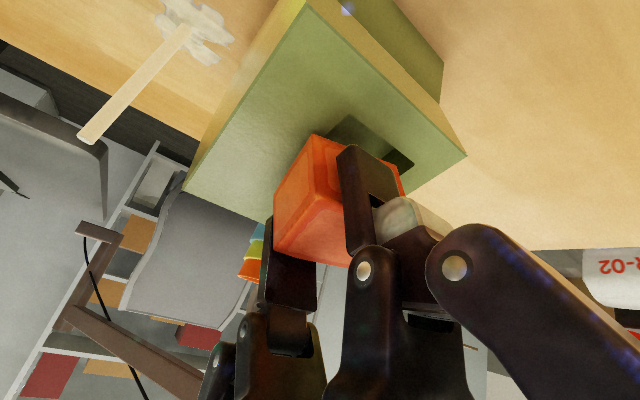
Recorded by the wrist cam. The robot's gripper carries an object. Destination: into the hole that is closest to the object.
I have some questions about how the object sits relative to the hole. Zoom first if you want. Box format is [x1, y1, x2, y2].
[210, 40, 500, 330]
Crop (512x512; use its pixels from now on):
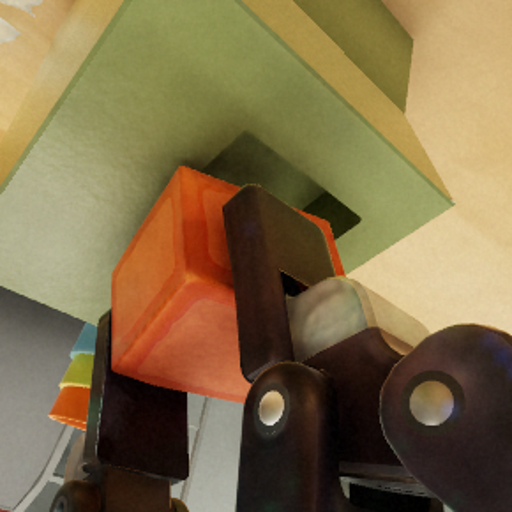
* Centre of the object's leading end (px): (215, 247)
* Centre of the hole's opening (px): (246, 229)
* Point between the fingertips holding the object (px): (200, 268)
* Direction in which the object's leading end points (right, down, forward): [-0.05, -0.78, 0.62]
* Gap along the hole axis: 5 mm
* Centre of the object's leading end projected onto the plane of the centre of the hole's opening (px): (214, 231)
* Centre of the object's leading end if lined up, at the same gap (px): (248, 245)
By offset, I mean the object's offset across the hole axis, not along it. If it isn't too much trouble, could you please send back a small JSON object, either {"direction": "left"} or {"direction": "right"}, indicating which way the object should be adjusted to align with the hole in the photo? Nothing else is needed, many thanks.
{"direction": "right"}
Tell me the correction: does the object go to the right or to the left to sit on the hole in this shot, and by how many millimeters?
To the right, 8 millimeters
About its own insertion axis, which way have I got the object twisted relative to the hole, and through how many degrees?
Counterclockwise, through 12 degrees.
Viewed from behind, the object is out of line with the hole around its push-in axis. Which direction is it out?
Counterclockwise
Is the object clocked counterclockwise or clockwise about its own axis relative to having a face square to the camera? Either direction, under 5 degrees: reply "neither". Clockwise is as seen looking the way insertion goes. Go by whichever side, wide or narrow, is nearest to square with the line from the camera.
Clockwise
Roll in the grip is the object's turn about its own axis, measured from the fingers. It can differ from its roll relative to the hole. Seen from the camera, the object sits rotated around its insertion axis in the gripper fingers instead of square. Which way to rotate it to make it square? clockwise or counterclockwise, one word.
clockwise
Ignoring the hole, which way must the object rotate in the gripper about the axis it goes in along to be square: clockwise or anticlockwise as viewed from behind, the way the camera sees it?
clockwise
